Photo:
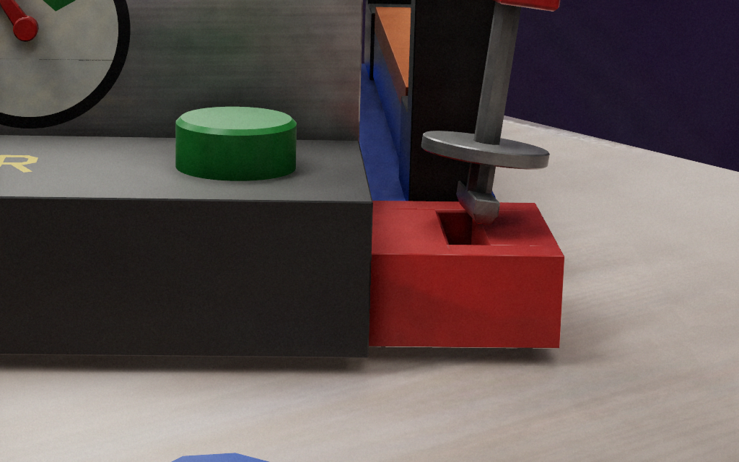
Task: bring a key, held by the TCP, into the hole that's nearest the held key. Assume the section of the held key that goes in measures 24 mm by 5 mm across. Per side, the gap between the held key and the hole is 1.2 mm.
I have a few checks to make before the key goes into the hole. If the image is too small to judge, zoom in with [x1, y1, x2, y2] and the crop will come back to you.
[230, 0, 630, 400]
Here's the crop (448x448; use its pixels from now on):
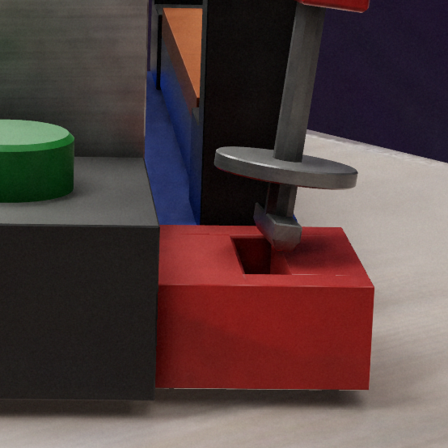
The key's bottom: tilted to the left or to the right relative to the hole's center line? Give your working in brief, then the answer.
Bottom at (274, 240)
30 mm back along its center line: (300, 77)
If it were straight, that would be at (281, 78)
The difference has a component of 18.8 px to the right
At about 5.59 px/mm, that's 18.8 / 5.59 = 3.4 mm
Its upper end leans asin(3.4 / 30) = 7° that way, so its bottom points to the left
=> left
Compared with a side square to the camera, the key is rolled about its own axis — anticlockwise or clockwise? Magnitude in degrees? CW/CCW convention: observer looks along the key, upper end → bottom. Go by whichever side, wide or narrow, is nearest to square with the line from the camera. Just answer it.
10 degrees anticlockwise
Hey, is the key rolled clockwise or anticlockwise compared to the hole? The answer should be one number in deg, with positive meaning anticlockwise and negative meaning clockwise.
2
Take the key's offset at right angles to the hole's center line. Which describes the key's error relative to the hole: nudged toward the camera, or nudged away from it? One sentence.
It's nudged away from the camera.
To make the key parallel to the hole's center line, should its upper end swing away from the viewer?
no
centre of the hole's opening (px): (259, 254)
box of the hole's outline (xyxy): [231, 235, 289, 274]
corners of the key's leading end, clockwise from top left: (252, 228), (276, 231), (296, 253), (272, 250)
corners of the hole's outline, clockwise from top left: (231, 235), (273, 235), (289, 274), (245, 273)
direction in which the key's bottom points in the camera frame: [-0.15, 0.98, 0.17]
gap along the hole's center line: 2.1 mm
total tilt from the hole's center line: 9 degrees
